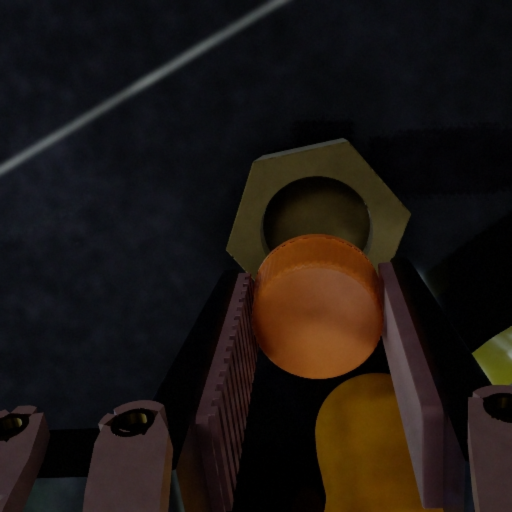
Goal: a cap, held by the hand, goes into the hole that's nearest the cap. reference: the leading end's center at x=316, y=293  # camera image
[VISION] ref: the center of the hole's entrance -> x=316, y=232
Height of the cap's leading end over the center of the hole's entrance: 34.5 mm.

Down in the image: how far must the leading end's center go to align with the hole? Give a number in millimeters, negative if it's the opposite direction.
-9

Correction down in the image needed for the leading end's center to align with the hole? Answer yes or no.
no

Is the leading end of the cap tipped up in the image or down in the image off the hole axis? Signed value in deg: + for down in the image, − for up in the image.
-6.2

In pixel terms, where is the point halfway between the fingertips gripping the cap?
x=316, y=304

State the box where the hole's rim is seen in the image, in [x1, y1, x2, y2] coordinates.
[260, 176, 372, 286]

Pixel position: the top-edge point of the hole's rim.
x=317, y=176

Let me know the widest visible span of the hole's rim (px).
113 px

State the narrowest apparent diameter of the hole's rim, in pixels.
110 px

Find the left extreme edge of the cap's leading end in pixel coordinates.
x=254, y=291

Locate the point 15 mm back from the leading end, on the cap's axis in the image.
x=316, y=319

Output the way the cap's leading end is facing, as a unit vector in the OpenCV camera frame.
[0.10, -0.34, 0.94]

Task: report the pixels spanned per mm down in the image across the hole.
3.1

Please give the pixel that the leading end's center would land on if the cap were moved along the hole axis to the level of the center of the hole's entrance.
x=316, y=260
